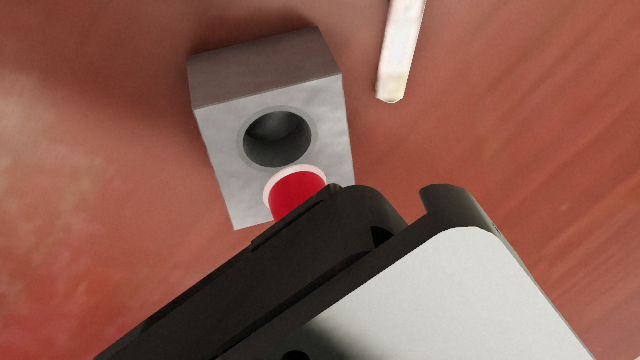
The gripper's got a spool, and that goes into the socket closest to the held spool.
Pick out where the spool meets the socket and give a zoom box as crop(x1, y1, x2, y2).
crop(180, 80, 330, 230)
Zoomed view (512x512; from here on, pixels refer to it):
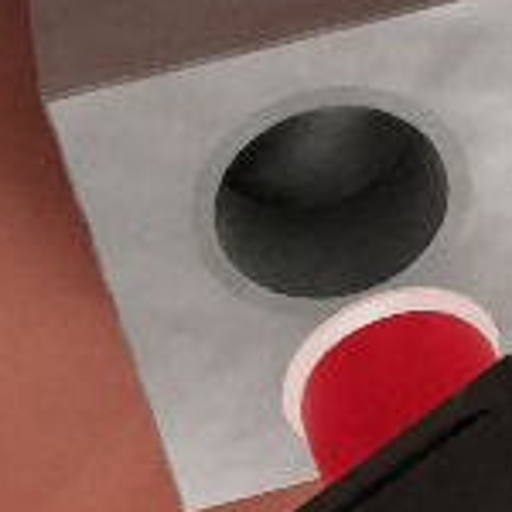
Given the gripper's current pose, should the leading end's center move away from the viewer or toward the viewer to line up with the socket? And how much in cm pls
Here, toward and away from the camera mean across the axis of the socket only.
Toward, 0.75 cm
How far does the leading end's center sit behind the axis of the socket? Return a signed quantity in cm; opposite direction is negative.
0.75
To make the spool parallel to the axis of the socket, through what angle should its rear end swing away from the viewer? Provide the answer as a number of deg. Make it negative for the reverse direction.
-7
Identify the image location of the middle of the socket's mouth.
(332, 205)
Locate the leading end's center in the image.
(389, 368)
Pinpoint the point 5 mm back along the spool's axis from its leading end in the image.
(405, 404)
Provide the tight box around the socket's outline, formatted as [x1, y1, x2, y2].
[214, 106, 449, 298]
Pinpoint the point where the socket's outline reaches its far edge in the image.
(359, 292)
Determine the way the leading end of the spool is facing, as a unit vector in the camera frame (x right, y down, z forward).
[-0.34, -0.70, 0.63]
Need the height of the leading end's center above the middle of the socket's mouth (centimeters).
1.83 cm
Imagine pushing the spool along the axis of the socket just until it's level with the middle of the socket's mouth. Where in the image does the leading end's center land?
(355, 257)
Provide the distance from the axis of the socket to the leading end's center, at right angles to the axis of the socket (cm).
0.75 cm
